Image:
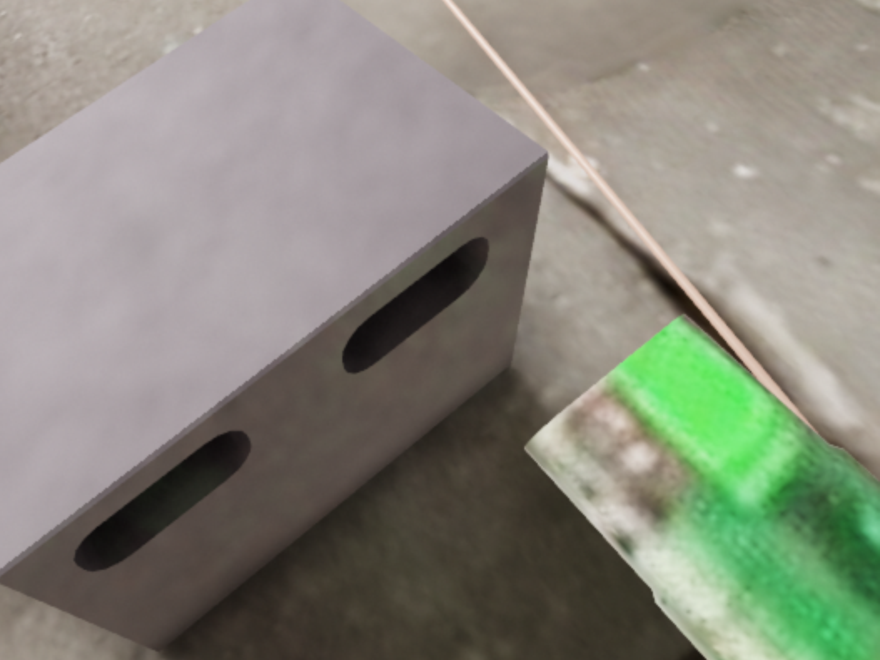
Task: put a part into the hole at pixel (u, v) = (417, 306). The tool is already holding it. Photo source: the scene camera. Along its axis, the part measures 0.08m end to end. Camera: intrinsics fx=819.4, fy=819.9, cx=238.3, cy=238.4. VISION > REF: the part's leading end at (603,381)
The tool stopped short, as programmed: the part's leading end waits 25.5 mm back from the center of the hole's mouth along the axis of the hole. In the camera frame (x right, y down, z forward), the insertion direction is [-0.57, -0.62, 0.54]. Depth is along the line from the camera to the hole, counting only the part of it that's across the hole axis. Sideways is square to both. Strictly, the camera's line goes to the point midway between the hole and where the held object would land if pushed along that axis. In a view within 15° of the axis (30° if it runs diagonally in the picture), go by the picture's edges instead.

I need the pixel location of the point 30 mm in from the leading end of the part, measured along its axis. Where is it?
(863,640)
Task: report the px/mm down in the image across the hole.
7.3
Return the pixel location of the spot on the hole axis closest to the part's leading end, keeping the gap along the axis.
(563,447)
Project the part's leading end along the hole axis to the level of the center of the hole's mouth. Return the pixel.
(434,231)
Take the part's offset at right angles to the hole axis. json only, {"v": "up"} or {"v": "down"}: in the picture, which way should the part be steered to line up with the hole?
{"v": "down"}
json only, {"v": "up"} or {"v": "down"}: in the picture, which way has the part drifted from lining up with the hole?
{"v": "up"}
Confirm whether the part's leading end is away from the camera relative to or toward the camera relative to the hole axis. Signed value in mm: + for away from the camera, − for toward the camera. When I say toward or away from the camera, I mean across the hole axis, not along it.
-13.4
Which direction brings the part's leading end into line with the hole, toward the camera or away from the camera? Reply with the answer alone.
Away
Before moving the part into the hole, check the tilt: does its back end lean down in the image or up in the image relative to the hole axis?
Down
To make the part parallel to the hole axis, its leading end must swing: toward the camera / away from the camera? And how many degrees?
Away, 6 deg
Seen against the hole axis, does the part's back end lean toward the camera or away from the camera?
Away
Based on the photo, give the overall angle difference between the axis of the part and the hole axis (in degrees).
7 deg
